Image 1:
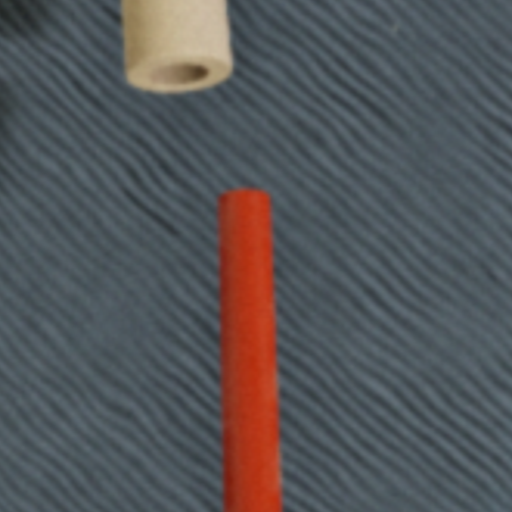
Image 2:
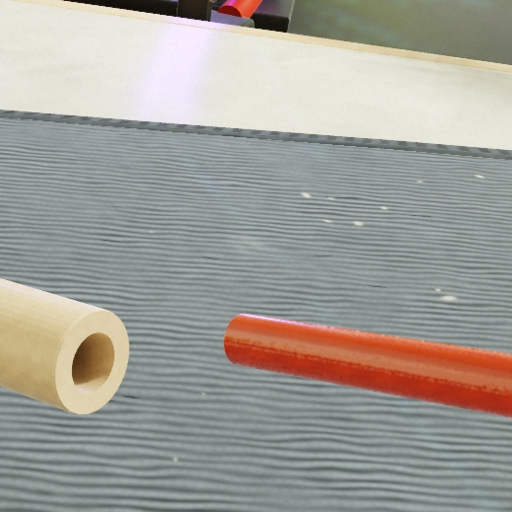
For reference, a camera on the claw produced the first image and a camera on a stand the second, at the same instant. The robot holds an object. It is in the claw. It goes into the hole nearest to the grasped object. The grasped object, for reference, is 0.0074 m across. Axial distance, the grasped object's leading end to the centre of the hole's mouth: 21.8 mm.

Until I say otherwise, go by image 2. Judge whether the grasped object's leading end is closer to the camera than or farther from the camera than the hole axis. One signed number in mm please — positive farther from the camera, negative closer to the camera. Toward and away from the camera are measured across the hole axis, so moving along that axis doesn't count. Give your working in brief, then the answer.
Image 2: leading end at (240, 339), hole at (93, 362)
Image 1: leading end at (244, 198), hole at (179, 74)
Let g be the gap along the axis, d the offset away from image 2's camera, and s the offset downward in image 2
s ≈ -9.7 mm
In image 2 it looks 18.7 mm out along the axis: 0.77 g + 0.64 d + 0.02 s = 18.7
In image 1 it looks 7.7 mm across the axis (right is positive): 0.87 d - 0.49 s = 7.7
Solving: g = 21.7 mm, d = 3.4 mm
So: 3.4
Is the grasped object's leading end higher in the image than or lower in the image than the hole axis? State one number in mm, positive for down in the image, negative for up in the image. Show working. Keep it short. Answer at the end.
Leading end at (240, 339), hole at (93, 362)
Gap along the axis ≈ 21.8 mm
Pushed straight in, it lands at (126, 306)
Its miss has a component of 63.9 px up in the image
Scale that way ≈ 6.58 px/mm
Offset = 63.9 / 6.58 = 9.7 mm
So: -9.7
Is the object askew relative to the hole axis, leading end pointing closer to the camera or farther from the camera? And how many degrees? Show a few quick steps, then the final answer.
If it were straight, the object would be seen about 57° from end-on
It's seen about 50° from end-on
Its tail end leans 57 - 50 = 7° closer to the camera, so its leading end points farther from the camera
So: 7 degrees farther
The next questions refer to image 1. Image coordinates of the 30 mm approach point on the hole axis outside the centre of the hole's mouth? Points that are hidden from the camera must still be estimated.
(195, 267)
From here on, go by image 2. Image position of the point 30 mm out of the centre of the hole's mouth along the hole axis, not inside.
(255, 417)
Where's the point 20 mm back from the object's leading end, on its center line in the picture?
(356, 359)
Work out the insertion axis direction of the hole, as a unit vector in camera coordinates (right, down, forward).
[-0.77, -0.22, 0.60]
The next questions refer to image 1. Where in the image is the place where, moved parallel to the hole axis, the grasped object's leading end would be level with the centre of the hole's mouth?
(229, 54)
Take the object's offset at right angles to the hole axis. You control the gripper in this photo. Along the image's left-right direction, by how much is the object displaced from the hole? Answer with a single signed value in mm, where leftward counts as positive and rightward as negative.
-7.9 mm
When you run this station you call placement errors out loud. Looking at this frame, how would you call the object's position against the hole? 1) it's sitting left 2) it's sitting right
2
